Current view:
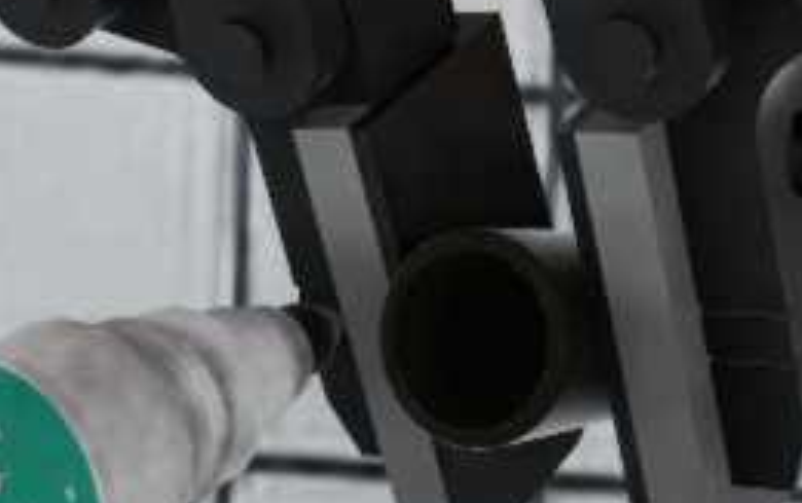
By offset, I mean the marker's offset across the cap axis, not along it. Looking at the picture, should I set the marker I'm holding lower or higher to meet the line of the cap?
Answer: lower
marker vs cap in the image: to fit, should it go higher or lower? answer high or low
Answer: low
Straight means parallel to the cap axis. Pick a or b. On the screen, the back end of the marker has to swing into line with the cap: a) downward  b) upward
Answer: b
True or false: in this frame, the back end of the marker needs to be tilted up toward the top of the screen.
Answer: True
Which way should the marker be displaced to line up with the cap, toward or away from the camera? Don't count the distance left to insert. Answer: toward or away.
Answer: away
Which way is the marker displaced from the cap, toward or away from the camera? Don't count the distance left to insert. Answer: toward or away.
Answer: toward
